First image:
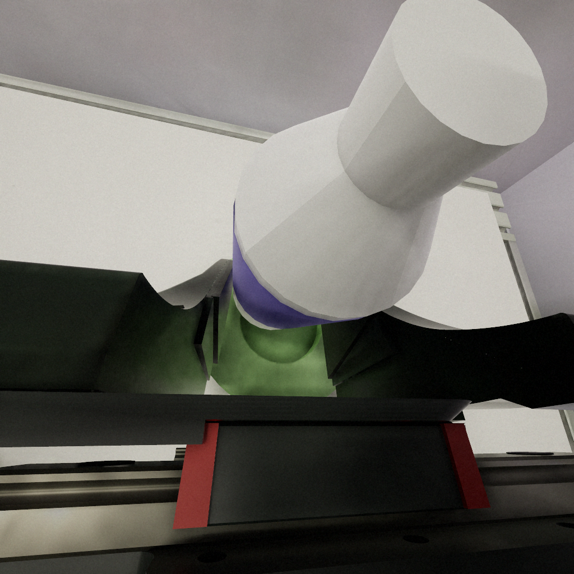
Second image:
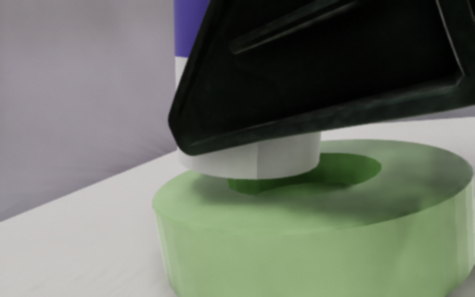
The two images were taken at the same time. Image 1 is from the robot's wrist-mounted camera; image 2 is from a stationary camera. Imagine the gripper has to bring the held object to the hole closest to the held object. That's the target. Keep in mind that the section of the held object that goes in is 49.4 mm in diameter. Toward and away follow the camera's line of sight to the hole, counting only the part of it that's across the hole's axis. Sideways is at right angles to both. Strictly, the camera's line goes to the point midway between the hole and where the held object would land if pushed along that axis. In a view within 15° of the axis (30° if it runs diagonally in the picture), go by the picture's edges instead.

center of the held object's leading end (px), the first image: (272, 290)
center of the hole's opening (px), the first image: (282, 319)
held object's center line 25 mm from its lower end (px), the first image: (280, 282)
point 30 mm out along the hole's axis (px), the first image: (293, 306)
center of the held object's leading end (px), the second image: (248, 156)
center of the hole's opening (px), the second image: (301, 171)
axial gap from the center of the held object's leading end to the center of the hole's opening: 0.82 cm
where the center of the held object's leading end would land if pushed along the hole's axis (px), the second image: (251, 178)
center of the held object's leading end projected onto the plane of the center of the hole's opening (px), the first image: (271, 294)

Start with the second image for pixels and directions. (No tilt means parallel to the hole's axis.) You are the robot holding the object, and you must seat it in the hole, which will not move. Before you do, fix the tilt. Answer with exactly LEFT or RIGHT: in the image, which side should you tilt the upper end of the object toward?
LEFT

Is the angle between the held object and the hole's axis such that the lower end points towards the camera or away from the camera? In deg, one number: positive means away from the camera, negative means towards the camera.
3

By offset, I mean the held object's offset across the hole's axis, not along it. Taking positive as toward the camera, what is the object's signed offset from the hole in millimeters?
+1.5 mm

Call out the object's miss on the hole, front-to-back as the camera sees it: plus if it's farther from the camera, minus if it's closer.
-1.5 mm

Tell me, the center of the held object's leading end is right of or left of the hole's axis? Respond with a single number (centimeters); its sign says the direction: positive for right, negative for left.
-1.82

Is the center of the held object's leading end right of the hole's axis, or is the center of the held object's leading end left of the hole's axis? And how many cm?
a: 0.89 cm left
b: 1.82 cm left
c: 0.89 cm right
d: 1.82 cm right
b
